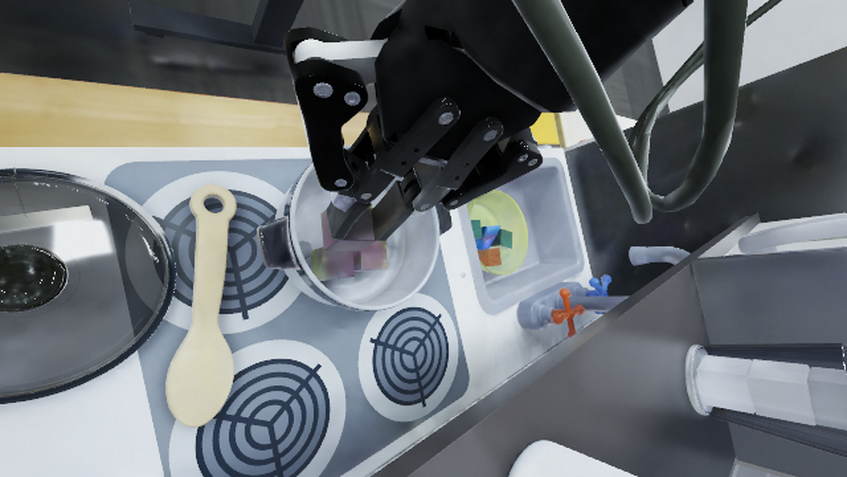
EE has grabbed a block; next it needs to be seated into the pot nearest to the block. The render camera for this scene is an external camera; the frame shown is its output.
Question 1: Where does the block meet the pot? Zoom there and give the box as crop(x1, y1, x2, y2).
crop(120, 77, 520, 477)
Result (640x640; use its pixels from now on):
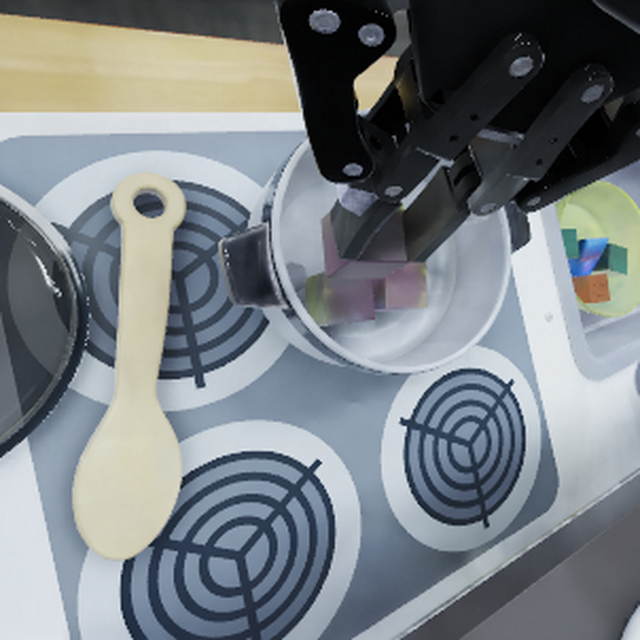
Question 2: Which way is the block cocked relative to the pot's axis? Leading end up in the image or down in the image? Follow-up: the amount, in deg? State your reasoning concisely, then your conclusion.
Leading end at (352, 249)
20 mm back along its center line: (372, 234)
If it were straight, that would be at (373, 241)
The difference has a component of 6.7 px up in the image
At about 2.57 px/mm, that's 6.7 / 2.57 = 2.6 mm
Its back end leans asin(2.6 / 20) = 7° that way, so its leading end points down in the image
So: Down, 7°
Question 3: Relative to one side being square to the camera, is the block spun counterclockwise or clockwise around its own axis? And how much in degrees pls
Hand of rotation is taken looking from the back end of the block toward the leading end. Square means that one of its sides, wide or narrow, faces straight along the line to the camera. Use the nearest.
Clockwise, 35°
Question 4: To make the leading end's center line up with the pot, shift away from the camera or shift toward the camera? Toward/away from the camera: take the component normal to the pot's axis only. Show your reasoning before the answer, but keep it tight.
Leading end at (352, 249), pot at (410, 237)
Gap along the axis ≈ 5.7 mm
Pushed straight in, it lands at (346, 251)
Its miss has a component of 64.4 px toward the camera
Scale that way ≈ 2.0 px/mm
Offset = 64.4 / 2.0 = 32.2 mm
So: Away
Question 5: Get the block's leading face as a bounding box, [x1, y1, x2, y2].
[320, 219, 382, 278]
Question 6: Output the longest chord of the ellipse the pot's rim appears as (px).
258 px
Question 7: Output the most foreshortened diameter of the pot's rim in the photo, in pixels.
221 px
